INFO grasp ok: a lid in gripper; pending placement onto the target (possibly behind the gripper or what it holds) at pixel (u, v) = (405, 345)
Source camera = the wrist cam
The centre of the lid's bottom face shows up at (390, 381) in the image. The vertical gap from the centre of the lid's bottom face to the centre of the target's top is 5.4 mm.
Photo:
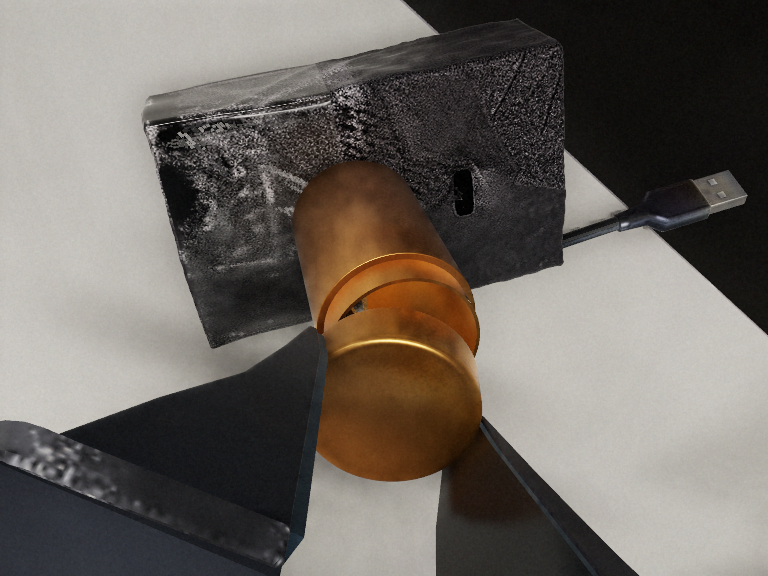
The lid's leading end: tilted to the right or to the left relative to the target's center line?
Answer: Right
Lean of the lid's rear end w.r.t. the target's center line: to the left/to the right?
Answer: Left
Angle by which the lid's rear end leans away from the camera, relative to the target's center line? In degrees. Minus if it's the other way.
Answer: -5
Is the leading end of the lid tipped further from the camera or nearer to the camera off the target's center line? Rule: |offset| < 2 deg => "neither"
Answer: Further
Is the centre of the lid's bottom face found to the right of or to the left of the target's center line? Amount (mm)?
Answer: Left, 5.1 mm
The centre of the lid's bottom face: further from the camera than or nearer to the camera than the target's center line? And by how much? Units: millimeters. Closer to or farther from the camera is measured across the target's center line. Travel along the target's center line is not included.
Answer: Further, 2.7 mm
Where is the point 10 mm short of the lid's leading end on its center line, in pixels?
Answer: (389, 414)
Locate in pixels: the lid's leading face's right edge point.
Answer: (475, 361)
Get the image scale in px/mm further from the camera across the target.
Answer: 4.1
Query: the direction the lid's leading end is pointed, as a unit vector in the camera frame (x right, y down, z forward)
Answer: [0.03, -0.49, 0.87]
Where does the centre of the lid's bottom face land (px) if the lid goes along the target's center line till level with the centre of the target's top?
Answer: (385, 364)
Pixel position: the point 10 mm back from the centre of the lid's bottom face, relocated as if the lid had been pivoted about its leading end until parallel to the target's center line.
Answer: (402, 414)
